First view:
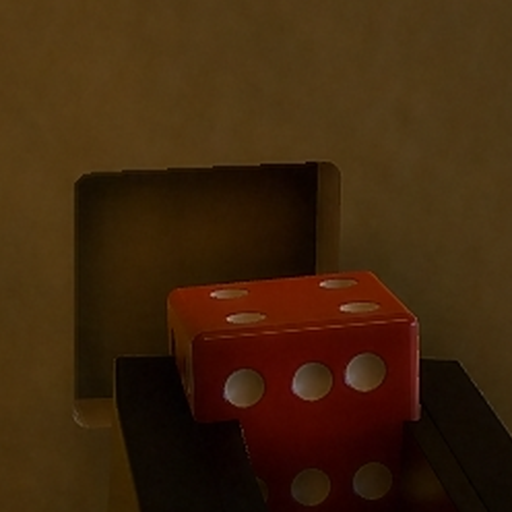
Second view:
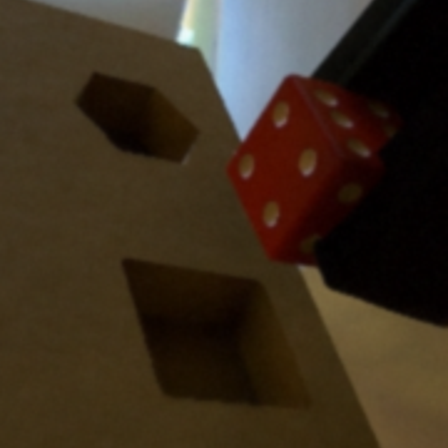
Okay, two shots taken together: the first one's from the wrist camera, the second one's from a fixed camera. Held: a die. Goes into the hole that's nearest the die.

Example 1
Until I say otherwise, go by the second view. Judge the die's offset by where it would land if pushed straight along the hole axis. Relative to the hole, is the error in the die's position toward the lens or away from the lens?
Away from the lens

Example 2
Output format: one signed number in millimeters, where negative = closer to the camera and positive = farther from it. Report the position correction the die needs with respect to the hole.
-3.1

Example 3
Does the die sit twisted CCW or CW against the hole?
It sits twisted 3° CCW.

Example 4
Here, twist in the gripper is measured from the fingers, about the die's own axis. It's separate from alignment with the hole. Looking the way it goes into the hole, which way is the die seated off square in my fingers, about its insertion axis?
Counterclockwise
